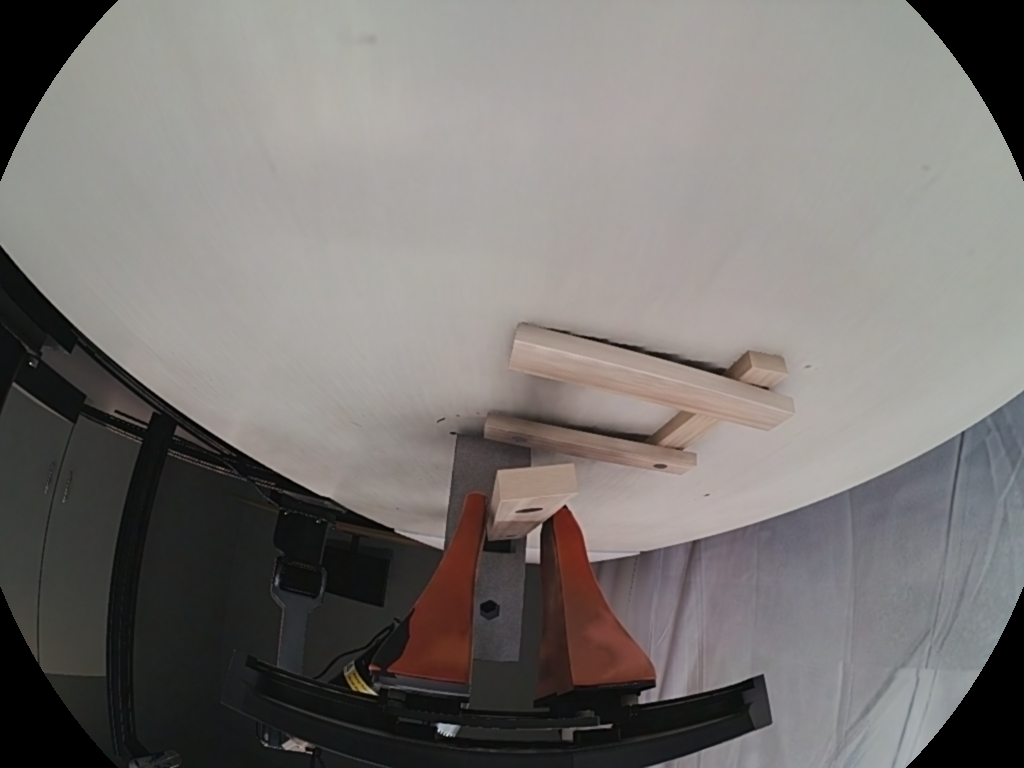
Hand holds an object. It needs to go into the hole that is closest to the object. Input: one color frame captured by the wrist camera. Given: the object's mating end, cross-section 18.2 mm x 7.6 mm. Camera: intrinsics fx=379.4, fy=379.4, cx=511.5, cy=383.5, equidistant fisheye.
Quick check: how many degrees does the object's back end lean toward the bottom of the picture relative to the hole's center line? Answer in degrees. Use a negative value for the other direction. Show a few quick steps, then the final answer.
Leading end at x=505, y=532
50 mm back along its center line: x=514, y=518
If it were straight, that would be at x=516, y=520
The difference has a component of 1.2 px toward the top of the picture
At about 2.58 px/mm, that's 1.2 / 2.58 = 0.5 mm
Its back end leans asin(0.5 / 50) = 1° that way, so its leading end points toward the bottom of the picture
Final answer: -1

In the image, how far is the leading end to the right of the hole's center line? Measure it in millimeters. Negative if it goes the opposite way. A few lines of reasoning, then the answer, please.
Leading end at x=505, y=532, hole at x=495, y=541
Gap along the axis ≈ 3.6 mm
Pushed straight in, it lands at x=504, y=532
Its miss has a component of 9.6 px to the right
Scale that way ≈ 1.96 px/mm
Offset = 9.6 / 1.96 = 4.9 mm
Final answer: 4.9

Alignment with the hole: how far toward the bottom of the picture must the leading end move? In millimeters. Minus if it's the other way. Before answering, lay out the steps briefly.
Leading end at x=505, y=532, hole at x=495, y=541
Gap along the axis ≈ 3.6 mm
Pushed straight in, it lands at x=504, y=532
Its miss has a component of 8.8 px toward the top of the picture
Scale that way ≈ 1.91 px/mm
Offset = 8.8 / 1.91 = 4.6 mm
Final answer: 4.6

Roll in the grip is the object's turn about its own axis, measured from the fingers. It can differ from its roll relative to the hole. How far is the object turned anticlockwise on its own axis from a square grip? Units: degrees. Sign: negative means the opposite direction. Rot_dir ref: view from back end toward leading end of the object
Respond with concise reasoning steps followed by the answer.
Across its leading end, its midline runs from x=487, y=533 to x=523, y=530
Square in the fingers, that would run from x=487, y=530 to x=523, y=533
So it's rolled about 10° anticlockwise
Final answer: 10

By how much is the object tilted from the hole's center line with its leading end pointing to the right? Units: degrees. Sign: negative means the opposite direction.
1

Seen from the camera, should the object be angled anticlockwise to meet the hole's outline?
No

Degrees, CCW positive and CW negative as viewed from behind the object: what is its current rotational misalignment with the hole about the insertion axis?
10°
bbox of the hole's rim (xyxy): [472, 529, 517, 553]
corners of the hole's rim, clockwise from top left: x=474, y=529, x=517, y=532, x=515, y=553, x=472, y=550
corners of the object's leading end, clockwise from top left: x=486, y=526, x=522, y=523, x=523, y=537, x=488, y=541
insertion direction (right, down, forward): [-0.10, 0.46, 0.88]
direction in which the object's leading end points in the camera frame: [-0.08, 0.47, 0.88]
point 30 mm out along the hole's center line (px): x=498, y=537
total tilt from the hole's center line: 1°
